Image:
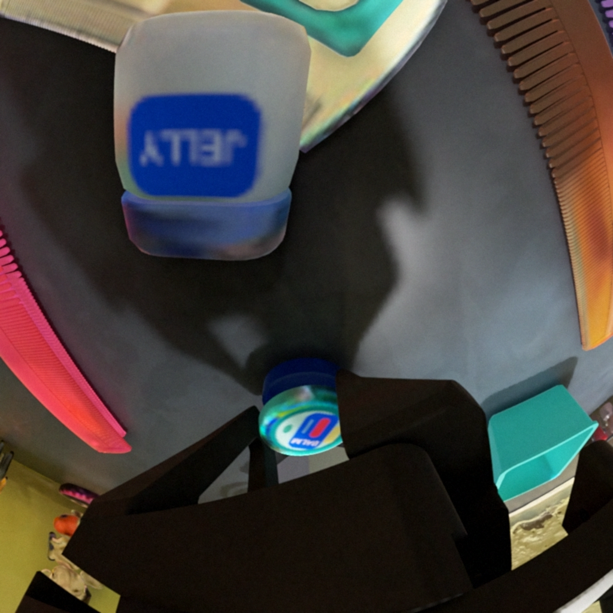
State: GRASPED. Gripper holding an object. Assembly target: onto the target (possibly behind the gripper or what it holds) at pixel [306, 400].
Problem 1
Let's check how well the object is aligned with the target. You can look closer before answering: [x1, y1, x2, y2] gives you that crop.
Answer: [240, 320, 390, 470]
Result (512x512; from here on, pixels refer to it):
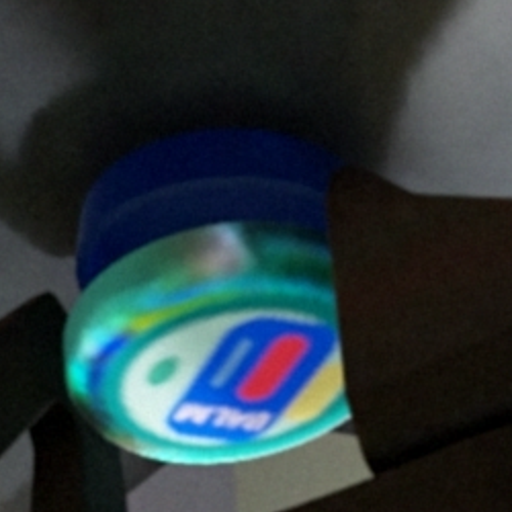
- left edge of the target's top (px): (74, 279)

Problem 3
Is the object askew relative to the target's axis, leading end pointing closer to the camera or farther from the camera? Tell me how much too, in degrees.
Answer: farther, 5.5°
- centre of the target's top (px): (228, 274)
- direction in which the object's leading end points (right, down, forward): [-0.15, -0.52, 0.84]
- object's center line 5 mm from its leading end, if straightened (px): (230, 372)

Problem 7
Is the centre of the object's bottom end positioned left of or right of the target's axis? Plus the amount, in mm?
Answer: left, 0.3 mm
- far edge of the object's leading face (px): (235, 421)
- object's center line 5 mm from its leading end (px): (236, 369)
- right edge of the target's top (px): (381, 264)

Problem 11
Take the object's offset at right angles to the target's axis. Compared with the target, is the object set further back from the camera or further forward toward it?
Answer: Further back

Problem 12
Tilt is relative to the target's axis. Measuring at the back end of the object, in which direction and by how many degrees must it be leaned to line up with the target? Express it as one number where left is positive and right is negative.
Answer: +6.7°

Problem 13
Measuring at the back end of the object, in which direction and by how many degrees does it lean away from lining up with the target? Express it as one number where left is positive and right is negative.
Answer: -6.7°
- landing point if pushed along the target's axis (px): (226, 282)
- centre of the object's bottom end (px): (228, 334)
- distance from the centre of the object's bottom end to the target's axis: 1.7 mm
